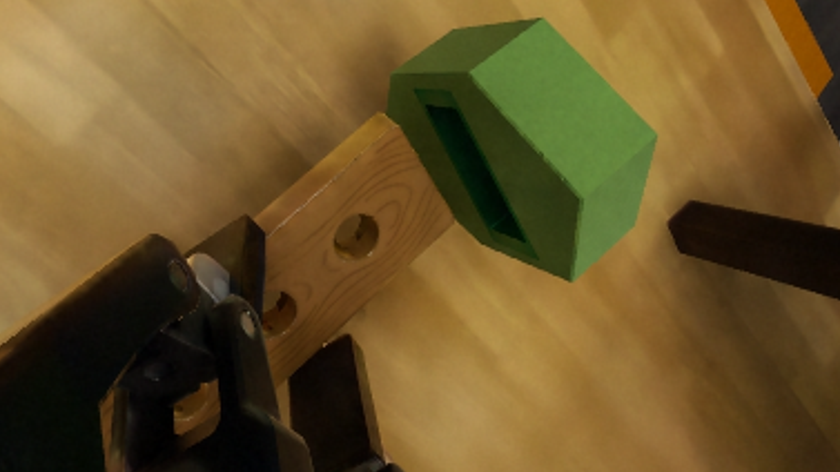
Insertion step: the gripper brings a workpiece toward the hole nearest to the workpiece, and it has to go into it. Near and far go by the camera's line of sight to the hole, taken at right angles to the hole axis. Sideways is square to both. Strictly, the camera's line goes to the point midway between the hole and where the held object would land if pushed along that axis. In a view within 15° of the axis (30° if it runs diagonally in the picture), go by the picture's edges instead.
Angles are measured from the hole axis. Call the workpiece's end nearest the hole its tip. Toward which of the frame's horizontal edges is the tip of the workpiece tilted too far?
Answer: Toward the top edge

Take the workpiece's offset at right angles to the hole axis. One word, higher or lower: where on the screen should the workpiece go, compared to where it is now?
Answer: lower

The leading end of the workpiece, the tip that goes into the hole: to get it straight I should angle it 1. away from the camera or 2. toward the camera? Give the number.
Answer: 1
